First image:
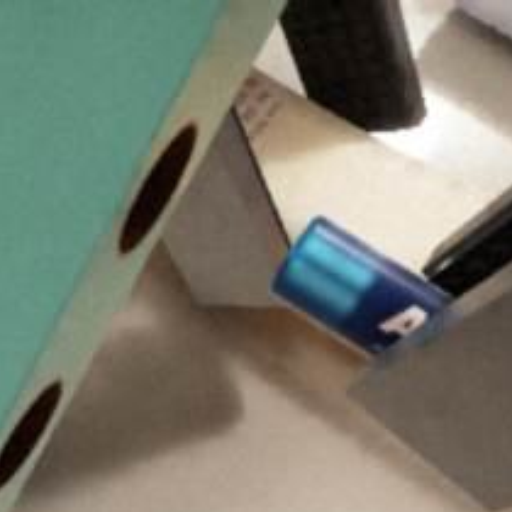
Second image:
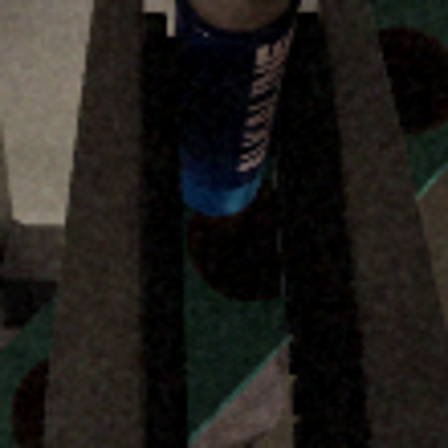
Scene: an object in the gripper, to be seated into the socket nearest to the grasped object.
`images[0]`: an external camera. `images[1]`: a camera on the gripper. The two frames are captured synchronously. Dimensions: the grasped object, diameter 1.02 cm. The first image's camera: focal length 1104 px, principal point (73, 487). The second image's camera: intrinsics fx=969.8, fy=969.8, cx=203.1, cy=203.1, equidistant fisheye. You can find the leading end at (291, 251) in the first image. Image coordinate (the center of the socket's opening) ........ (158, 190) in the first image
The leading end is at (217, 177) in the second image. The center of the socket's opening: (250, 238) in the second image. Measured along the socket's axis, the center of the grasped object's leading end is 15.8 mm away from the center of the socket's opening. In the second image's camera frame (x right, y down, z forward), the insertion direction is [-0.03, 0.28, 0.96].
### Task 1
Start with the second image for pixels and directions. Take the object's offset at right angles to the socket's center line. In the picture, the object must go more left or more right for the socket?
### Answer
More right

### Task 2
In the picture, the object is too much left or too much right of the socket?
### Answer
Too much left

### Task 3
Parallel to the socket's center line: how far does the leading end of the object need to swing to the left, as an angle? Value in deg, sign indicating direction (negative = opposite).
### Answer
0.6

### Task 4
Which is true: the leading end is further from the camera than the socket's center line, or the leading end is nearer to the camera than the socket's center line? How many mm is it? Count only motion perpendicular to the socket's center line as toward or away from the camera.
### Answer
Further, 2.4 mm

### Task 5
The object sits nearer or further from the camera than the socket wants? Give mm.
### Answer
Further, 2.4 mm.

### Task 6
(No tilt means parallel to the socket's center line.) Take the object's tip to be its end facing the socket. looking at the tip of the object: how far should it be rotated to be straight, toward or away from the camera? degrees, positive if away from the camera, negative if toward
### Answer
+2.6°

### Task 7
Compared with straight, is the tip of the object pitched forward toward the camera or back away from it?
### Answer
The tip is pitched forward toward the camera.
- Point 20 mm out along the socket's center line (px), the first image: (312, 281)
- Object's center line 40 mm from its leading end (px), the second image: (236, 5)
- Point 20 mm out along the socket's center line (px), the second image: (263, 195)
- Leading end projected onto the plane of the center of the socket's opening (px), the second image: (212, 213)
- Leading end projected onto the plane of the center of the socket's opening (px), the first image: (174, 183)

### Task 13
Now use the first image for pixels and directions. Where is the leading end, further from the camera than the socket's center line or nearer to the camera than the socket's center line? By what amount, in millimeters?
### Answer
Further, 6.0 mm

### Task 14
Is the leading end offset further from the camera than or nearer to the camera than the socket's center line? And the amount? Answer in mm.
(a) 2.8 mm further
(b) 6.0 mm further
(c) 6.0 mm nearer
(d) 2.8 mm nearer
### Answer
b
